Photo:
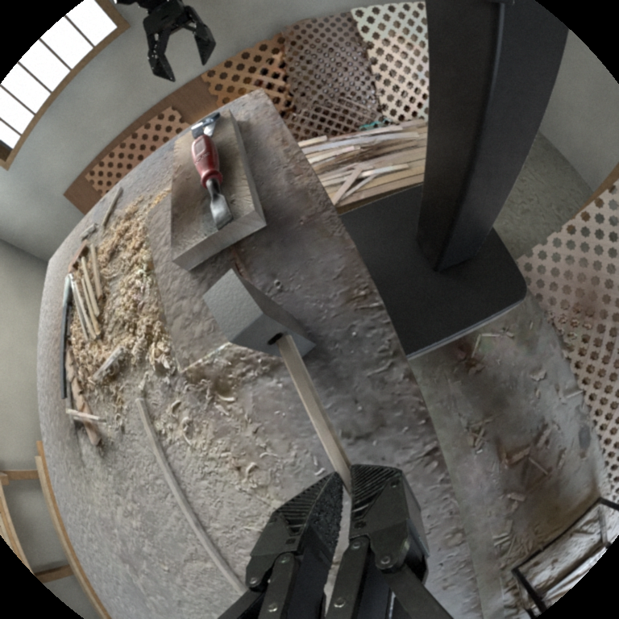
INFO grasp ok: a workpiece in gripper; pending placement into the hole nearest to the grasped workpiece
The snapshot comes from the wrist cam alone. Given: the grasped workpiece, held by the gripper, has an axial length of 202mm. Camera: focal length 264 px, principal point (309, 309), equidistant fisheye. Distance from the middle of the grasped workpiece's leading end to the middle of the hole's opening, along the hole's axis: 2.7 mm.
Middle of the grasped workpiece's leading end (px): (283, 338)
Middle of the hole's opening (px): (275, 338)
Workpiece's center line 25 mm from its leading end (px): (299, 373)
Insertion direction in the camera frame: [-0.60, -0.71, 0.38]
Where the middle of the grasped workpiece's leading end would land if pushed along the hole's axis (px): (281, 335)
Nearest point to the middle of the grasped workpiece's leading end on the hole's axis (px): (277, 342)

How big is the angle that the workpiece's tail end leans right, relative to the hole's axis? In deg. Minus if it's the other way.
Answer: -13

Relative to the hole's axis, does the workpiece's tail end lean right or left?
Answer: Left

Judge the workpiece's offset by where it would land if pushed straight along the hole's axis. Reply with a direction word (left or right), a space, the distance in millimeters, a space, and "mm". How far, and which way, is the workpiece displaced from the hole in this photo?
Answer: right 4 mm

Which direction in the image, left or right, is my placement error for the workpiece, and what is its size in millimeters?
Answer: Right, 4 mm

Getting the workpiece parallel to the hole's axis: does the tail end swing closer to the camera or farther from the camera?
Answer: Closer

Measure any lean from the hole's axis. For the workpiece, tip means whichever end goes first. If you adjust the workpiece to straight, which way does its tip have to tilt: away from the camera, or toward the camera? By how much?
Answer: Away from the camera, 6 degrees
